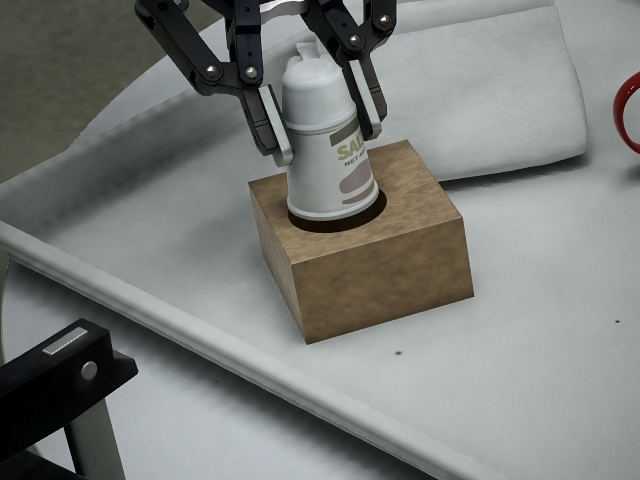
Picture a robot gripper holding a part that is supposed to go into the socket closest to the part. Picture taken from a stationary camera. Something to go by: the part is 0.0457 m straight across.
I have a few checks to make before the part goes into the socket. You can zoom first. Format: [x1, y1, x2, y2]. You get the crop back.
[230, 40, 460, 270]
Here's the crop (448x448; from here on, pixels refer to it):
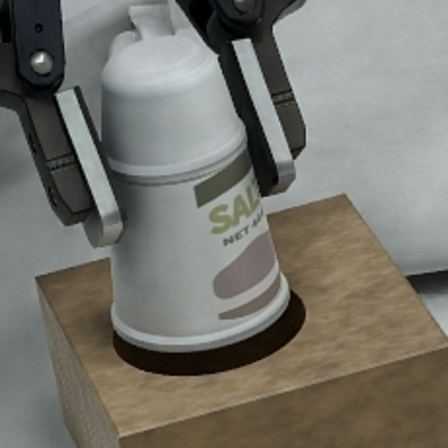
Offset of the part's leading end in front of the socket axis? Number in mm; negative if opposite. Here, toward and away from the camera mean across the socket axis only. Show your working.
Leading end at (201, 308), socket at (208, 325)
Gap along the axis ≈ 3.1 mm
Pushed straight in, it lands at (203, 318)
Its miss has a component of 8.0 px away from the viewer
Scale that way ≈ 1.89 px/mm
Offset = 8.0 / 1.89 = 4.2 mm
Answer: -4.2
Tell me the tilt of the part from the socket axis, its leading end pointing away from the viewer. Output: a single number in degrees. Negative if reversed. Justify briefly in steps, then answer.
If it were straight, the part would be seen about 61° from end-on
It's seen about 62° from end-on
Its top leans 62 - 61 = 1° away from the viewer, so its leading end points toward the viewer
Answer: -1
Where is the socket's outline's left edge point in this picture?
(112, 343)
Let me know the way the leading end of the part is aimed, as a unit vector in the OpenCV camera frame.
[0.16, 0.86, 0.49]
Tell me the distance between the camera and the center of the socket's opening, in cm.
98.5 cm
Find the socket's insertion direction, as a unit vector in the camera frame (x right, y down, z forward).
[0.16, 0.85, 0.49]
